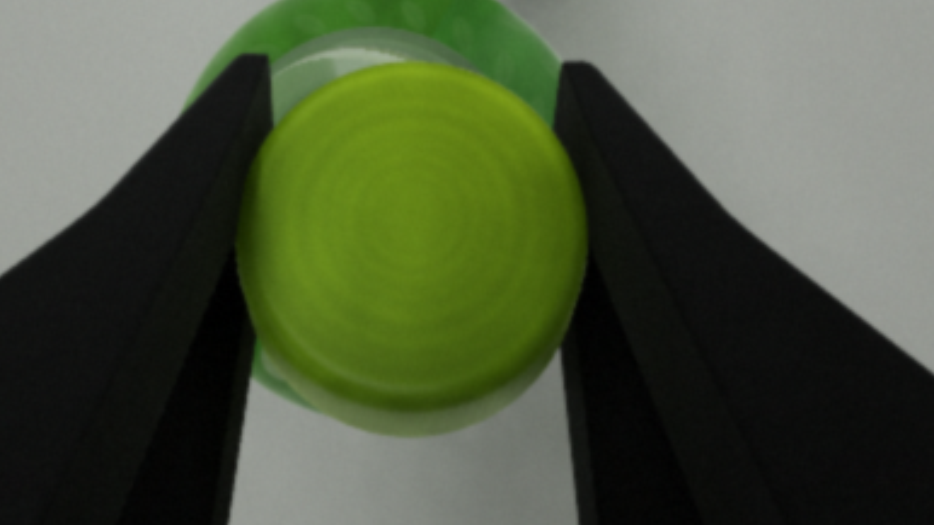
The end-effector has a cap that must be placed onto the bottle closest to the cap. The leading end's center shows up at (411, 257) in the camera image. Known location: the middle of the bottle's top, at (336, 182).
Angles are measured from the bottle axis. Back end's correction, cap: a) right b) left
b
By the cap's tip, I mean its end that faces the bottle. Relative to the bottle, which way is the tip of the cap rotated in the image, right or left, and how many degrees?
Left, 4 degrees
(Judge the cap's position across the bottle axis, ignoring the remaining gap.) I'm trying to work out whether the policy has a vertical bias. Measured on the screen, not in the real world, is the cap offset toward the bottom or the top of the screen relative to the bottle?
Bottom
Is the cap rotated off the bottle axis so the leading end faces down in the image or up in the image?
Down
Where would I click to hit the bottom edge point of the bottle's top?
(333, 315)
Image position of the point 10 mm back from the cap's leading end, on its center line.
(412, 223)
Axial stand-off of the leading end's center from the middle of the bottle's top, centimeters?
Can't tell exactly when looking along the axis: roughly 0.5 to 1.8 cm. A look from the side would help.
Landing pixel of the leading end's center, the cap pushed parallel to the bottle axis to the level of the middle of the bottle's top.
(419, 251)
